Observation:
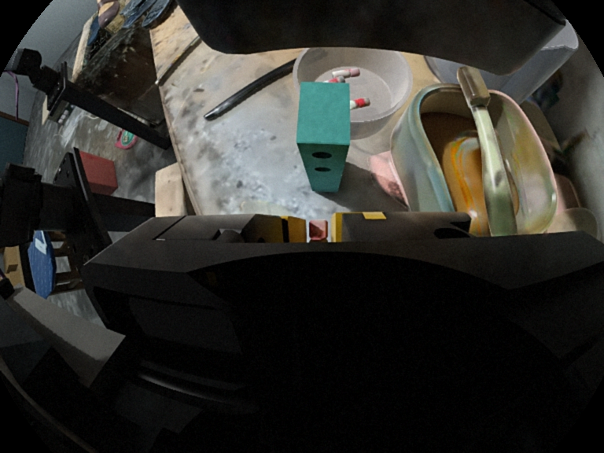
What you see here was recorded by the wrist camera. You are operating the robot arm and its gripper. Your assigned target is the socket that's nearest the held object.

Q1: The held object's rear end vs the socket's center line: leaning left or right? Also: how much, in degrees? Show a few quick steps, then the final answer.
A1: Leading end at [318, 220]
10 mm back along its center line: [318, 242]
If it were straight, that would be at [317, 243]
The difference has a component of 1.6 px right
At about 2.31 px/mm, that's 1.6 / 2.31 = 0.7 mm
Its rear end leans asin(0.7 / 10) = 4° that way, so its leading end points left
So: Right, 4°
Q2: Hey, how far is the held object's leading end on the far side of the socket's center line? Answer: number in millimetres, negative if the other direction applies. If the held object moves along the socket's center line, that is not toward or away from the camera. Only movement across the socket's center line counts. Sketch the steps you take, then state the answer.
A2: Leading end at [318, 220], socket at [321, 155]
Gap along the axis ≈ 28.5 mm
Pushed straight in, it lands at [321, 156]
Its miss has a component of 1.4 px to the far side
Scale that way ≈ 0.73 px/mm
Offset = 1.4 / 0.73 = 1.9 mm
So: 1.9
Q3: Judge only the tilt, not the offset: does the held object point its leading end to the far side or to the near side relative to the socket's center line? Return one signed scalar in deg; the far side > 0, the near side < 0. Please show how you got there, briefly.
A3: If it were straight, the held object would be seen about 87° from end-on
It's seen about 93° from end-on
Its rear end leans 93 - 87 = 6° to the far side, so its leading end points to the near side
So: -6
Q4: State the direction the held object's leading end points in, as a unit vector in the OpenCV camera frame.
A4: [-0.02, -1.00, -0.08]
